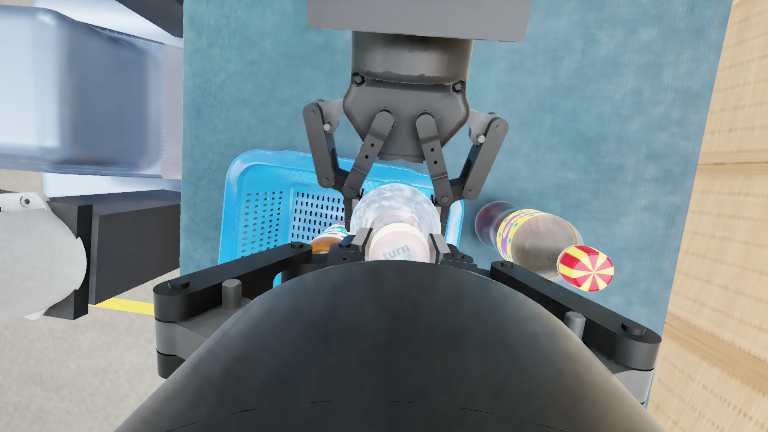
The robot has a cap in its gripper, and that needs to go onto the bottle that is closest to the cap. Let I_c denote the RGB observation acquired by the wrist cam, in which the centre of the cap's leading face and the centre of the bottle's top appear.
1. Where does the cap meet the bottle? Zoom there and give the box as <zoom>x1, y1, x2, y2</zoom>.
<zoom>360, 190, 460, 290</zoom>
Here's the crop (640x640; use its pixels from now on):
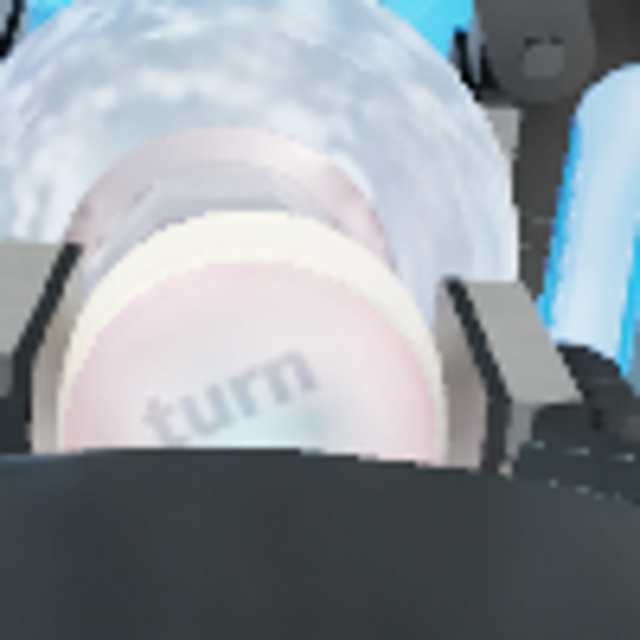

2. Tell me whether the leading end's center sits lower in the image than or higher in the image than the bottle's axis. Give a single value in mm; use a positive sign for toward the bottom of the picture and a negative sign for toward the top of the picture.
4.0

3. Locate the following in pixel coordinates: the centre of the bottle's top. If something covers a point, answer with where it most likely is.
[223, 337]

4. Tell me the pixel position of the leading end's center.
[250, 397]

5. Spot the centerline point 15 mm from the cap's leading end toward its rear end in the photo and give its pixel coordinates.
[250, 440]

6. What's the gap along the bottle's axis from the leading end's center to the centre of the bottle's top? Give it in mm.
Hard to tell from nearly end-on: roughly 0 to 17 mm. A look from the side would settle it.

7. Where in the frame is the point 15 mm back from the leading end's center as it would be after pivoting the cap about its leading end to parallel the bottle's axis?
[252, 444]

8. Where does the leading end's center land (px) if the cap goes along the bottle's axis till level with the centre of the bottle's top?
[249, 383]

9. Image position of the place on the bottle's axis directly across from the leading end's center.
[223, 350]

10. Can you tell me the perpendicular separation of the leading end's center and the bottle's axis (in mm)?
4.5 mm
